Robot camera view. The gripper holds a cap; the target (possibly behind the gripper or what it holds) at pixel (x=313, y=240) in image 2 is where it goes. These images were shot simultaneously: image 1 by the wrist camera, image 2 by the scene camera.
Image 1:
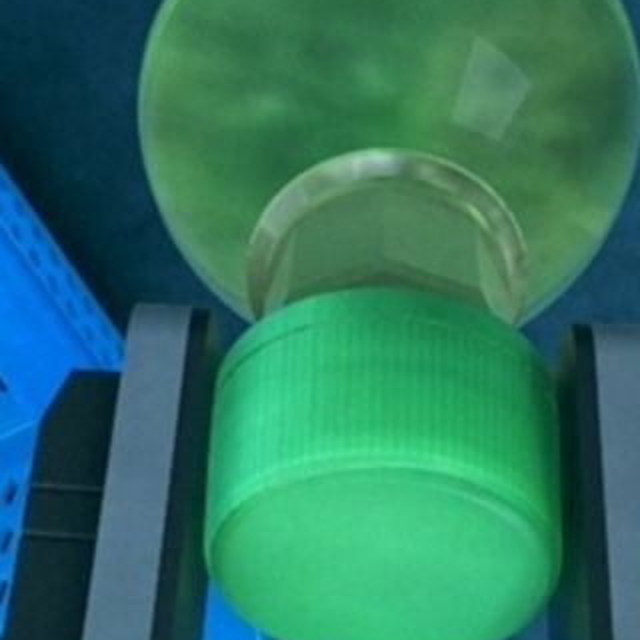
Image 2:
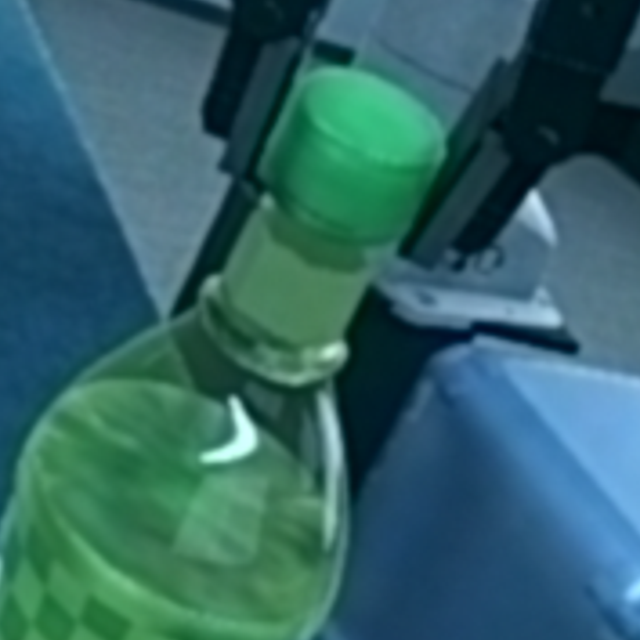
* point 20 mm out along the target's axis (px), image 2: (358,147)
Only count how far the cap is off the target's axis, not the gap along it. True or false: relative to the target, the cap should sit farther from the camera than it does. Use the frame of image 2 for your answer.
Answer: False
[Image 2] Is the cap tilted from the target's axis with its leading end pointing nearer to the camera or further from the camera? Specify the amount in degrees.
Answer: further, 15 deg
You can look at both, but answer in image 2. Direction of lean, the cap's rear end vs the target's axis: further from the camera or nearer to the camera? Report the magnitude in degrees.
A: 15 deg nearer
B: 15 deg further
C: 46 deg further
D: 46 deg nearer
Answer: A
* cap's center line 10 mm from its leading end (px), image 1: (381,494)
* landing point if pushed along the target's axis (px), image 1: (383,349)
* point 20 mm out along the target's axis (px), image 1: (384,502)
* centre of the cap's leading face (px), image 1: (383,405)
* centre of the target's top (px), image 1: (384,374)
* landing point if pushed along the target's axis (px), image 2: (313,234)
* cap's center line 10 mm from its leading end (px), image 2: (355,150)
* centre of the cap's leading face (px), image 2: (334,190)
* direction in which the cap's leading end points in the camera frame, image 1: [0.09, -0.70, 0.71]
